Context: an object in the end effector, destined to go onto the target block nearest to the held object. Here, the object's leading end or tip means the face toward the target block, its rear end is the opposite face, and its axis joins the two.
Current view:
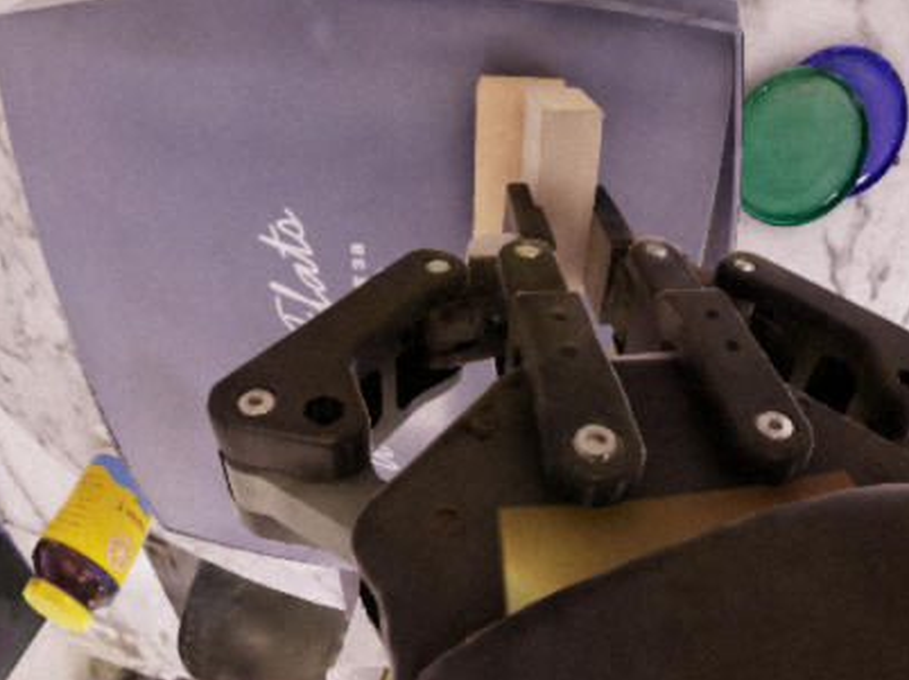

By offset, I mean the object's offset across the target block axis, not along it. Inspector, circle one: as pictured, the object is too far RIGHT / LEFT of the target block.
Right
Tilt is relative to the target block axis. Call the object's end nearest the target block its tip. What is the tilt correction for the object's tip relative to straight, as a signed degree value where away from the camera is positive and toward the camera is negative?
-3°
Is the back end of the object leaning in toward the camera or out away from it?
toward
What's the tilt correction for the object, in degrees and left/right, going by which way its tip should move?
8° right
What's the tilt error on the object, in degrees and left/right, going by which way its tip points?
8° left
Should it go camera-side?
No.
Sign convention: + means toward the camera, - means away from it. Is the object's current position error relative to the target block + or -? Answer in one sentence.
The error is +.
